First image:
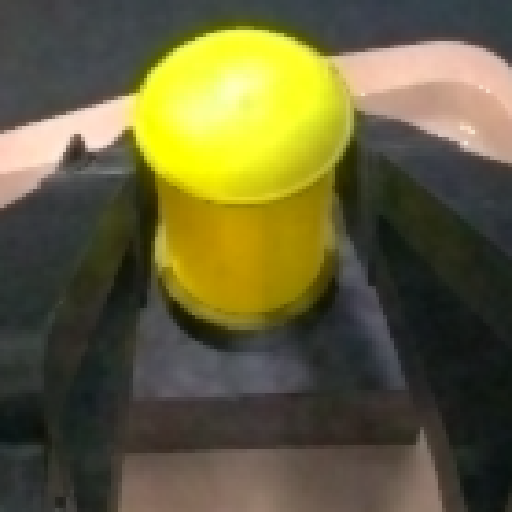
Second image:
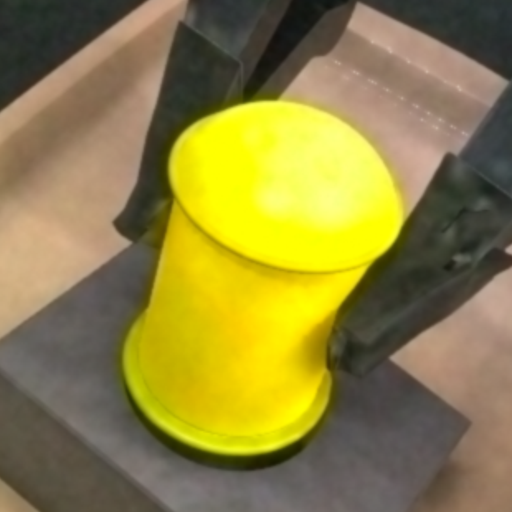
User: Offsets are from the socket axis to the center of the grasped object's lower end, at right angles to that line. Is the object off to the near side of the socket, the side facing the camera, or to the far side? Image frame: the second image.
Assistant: near
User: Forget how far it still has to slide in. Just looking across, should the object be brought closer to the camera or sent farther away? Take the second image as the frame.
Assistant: farther away
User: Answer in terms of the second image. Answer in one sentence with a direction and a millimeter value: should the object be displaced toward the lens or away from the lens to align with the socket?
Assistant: It should be displaced 1.9 mm away from the lens.
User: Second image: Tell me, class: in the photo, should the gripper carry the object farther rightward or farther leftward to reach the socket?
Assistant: It should carry it farther rightward.
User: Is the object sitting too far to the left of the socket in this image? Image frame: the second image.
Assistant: Yes
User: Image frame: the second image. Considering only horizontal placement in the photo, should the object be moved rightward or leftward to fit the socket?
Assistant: It should be moved rightward.
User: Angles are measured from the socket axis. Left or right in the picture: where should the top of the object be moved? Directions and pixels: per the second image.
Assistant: Right
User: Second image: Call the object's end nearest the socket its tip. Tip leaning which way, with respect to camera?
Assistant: Toward the camera.
